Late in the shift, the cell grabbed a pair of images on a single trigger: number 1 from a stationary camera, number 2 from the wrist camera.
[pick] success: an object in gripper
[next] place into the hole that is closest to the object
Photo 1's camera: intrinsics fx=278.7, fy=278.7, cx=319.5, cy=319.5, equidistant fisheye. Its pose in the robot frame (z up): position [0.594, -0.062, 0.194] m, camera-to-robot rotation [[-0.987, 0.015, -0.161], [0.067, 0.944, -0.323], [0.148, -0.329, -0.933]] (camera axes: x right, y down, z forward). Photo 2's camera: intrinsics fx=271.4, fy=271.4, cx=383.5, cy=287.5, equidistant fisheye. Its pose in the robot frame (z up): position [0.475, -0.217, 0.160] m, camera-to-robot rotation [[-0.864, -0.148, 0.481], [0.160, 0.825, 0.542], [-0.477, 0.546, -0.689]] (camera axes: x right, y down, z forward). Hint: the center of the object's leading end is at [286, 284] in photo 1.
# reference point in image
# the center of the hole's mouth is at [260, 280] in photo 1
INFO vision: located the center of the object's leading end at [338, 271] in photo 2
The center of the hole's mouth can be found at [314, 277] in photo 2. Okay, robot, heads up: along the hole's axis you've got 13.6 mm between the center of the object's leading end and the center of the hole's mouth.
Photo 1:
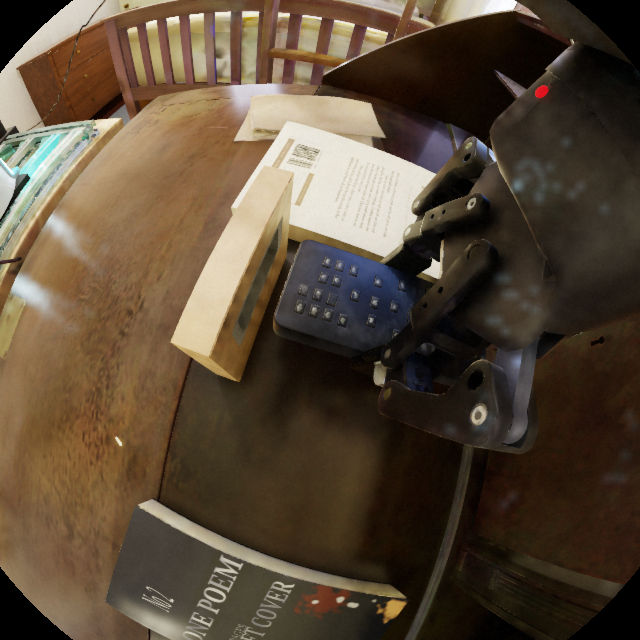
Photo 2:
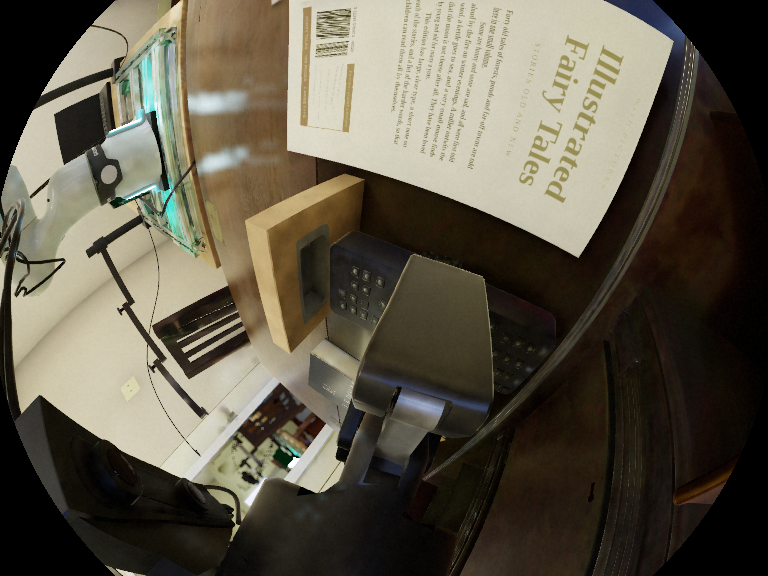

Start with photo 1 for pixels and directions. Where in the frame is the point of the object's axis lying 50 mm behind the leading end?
[366, 310]
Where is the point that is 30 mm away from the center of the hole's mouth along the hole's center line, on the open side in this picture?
[311, 296]
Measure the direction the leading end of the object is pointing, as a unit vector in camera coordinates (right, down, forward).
[-0.95, -0.30, -0.07]
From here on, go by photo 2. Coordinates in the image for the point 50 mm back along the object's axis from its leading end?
[407, 302]
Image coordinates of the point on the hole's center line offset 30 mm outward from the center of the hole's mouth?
[351, 296]
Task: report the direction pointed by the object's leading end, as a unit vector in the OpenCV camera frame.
[-0.88, -0.40, 0.27]
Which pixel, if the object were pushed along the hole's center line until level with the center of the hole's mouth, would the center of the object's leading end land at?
[322, 263]
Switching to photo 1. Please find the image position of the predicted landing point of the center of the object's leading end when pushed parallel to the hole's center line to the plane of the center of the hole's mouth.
[264, 278]
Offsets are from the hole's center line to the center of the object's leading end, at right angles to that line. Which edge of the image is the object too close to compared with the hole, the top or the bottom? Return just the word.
top
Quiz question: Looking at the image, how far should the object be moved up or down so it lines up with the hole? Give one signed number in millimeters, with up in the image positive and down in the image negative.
-2 mm
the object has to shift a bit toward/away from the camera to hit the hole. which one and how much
toward, 11 mm
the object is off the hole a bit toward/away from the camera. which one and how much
away, 11 mm
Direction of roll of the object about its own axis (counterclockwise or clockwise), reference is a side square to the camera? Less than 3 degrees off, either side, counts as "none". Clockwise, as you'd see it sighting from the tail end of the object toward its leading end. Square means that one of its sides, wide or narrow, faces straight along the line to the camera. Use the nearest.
clockwise
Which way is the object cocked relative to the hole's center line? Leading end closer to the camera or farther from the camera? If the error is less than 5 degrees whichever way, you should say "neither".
neither
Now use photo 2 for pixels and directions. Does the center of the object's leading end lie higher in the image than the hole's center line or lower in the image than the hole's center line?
higher
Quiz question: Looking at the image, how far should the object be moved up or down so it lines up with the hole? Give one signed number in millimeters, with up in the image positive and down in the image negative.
-11 mm
